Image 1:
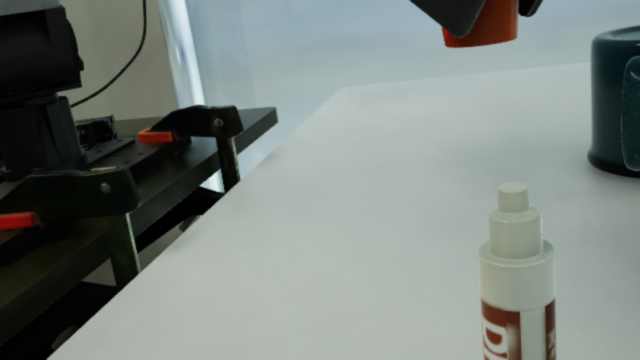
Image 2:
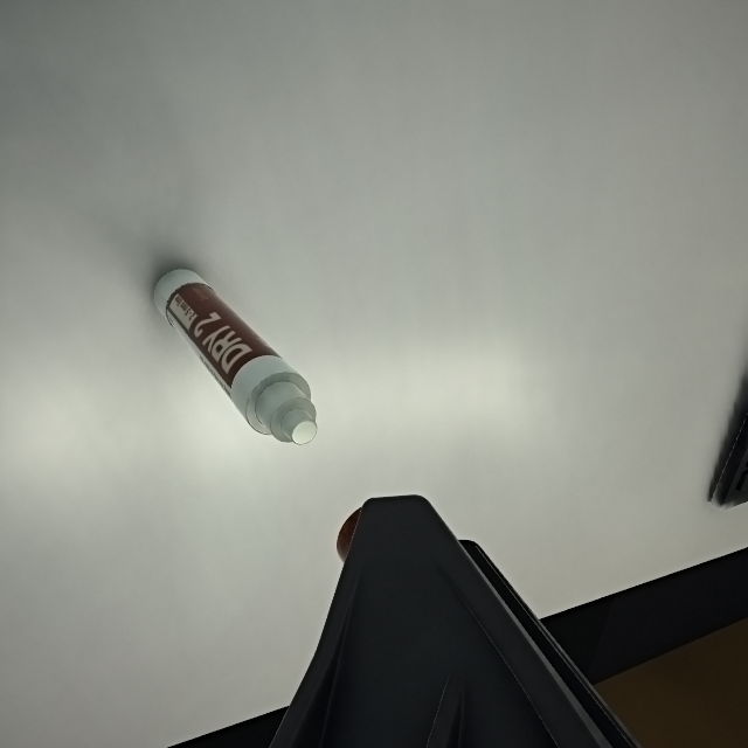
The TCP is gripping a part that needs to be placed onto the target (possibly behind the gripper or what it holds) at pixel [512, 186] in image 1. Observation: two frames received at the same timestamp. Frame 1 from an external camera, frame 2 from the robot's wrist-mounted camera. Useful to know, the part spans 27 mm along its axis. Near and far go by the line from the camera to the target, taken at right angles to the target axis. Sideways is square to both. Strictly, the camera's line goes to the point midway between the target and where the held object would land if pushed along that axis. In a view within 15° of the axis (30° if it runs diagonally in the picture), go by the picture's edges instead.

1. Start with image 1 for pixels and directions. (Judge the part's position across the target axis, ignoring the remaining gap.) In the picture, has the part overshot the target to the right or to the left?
It has overshot to the left.

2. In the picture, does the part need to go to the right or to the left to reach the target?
It needs to go to the right.

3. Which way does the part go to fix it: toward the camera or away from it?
Toward the camera, 0.7 mm.

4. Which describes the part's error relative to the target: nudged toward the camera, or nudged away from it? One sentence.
It's nudged away from the camera.
